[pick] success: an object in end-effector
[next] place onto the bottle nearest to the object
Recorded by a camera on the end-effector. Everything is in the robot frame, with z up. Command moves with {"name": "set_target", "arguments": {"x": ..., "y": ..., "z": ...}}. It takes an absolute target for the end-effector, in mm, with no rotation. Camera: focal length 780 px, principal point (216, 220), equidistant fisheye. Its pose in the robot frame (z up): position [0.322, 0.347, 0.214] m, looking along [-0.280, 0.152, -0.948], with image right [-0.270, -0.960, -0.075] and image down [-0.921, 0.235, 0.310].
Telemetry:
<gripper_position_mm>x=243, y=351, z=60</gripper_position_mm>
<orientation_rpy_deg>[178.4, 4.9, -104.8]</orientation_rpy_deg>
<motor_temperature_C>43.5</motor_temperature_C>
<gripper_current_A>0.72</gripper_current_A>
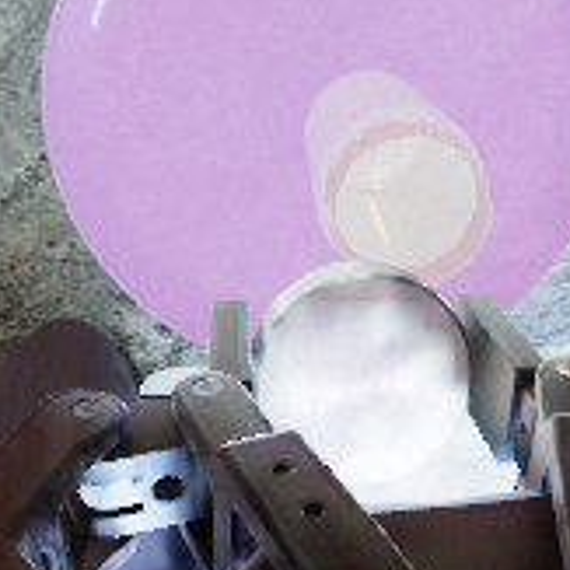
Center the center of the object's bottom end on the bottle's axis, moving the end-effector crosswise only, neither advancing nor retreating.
{"name": "set_target", "arguments": {"x": 265, "y": 331, "z": 60}}
